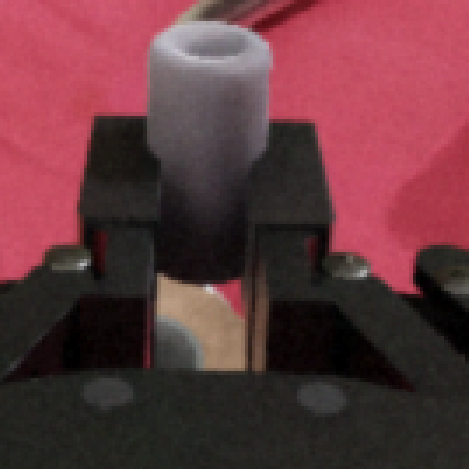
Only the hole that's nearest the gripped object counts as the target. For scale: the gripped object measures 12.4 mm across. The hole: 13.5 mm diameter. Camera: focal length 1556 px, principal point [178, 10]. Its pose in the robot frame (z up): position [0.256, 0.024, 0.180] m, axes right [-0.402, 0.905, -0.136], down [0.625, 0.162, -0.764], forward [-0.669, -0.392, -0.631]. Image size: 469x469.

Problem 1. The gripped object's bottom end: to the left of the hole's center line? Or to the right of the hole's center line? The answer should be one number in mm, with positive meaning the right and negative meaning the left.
9
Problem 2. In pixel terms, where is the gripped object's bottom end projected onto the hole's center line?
[113, 262]
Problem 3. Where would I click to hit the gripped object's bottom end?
[202, 257]
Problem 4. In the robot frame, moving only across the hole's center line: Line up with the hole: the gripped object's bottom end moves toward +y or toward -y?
-y
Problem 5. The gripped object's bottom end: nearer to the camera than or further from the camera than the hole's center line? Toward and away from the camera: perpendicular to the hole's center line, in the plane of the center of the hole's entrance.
Nearer
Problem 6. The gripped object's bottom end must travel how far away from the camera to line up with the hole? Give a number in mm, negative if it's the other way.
2
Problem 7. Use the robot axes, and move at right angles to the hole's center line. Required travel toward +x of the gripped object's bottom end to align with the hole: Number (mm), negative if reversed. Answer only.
3
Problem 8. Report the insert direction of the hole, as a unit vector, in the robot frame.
[0.00, 0.00, -1.00]
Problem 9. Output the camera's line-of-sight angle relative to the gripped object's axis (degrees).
59°
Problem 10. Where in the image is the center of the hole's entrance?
[139, 366]
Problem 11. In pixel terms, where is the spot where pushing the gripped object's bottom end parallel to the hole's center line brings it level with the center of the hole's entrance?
[222, 362]
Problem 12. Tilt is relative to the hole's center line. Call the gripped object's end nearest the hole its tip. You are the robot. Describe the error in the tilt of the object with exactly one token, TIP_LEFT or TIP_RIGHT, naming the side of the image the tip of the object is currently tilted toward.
TIP_LEFT
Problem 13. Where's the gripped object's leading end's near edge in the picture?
[214, 289]
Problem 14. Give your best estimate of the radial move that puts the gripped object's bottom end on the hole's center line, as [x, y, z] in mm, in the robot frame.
[3.4, -8.9, 0.0]
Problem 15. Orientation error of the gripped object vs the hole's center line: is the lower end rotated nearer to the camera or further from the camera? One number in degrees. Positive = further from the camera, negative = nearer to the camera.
-16
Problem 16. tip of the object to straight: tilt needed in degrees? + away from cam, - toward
+16°
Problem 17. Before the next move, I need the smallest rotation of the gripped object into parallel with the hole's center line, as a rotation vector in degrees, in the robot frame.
[1, 19, 0]
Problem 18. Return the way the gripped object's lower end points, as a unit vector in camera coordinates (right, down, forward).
[-0.03, 0.92, 0.38]
